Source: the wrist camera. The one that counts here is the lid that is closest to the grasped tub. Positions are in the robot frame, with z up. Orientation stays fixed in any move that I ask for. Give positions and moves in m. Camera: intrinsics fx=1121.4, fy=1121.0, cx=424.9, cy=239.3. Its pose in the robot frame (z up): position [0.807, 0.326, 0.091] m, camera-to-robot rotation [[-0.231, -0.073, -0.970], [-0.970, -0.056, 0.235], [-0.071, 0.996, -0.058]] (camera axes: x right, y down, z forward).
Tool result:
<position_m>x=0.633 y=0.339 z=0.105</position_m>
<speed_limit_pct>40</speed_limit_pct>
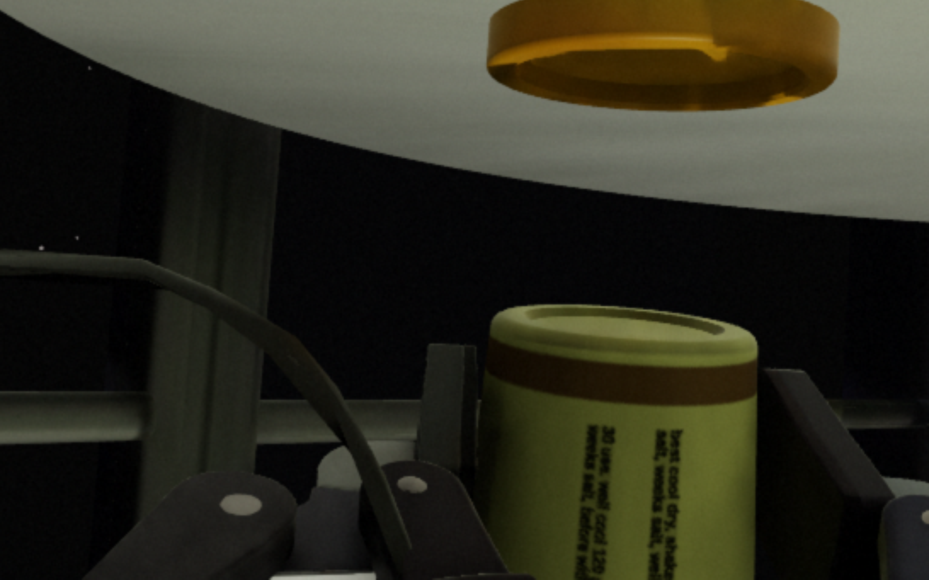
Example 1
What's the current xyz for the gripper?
x=0.633 y=0.339 z=0.105
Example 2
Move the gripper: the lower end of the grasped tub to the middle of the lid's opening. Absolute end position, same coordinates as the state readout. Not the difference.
x=0.629 y=0.336 z=0.069
